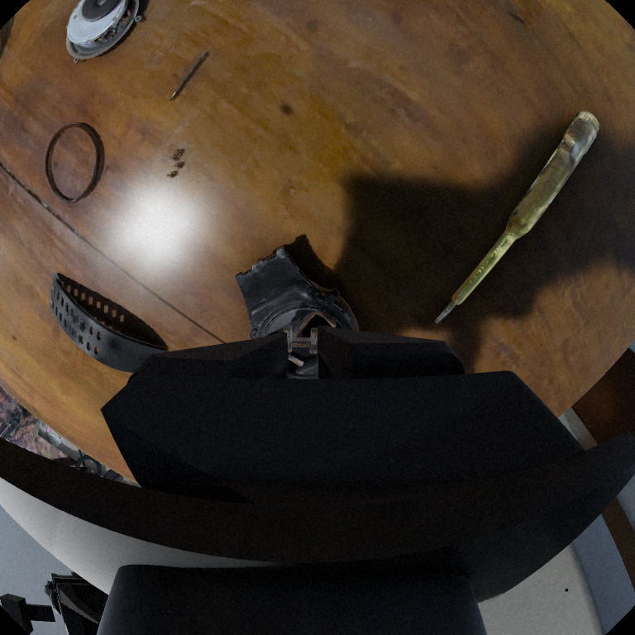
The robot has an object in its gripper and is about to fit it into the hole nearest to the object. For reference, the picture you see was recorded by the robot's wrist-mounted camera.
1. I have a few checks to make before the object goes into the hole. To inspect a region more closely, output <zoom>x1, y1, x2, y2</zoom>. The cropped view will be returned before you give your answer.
<zoom>190, 230, 370, 410</zoom>
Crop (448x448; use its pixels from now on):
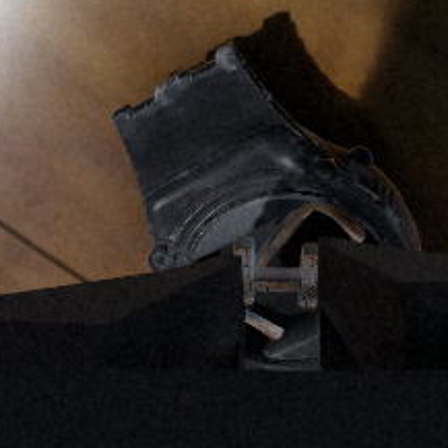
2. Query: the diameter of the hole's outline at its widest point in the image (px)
202 px
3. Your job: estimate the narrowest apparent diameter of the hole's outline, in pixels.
164 px
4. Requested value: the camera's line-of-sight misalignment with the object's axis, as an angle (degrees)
41 deg
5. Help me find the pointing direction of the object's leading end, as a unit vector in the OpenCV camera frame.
[-0.03, -0.60, 0.80]
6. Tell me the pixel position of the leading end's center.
(277, 267)
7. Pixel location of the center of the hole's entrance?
(289, 288)
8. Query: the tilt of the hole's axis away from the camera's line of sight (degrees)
35 deg
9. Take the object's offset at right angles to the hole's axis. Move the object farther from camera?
Yes
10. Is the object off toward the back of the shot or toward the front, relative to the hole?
Toward the front
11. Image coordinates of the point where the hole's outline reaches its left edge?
(187, 285)
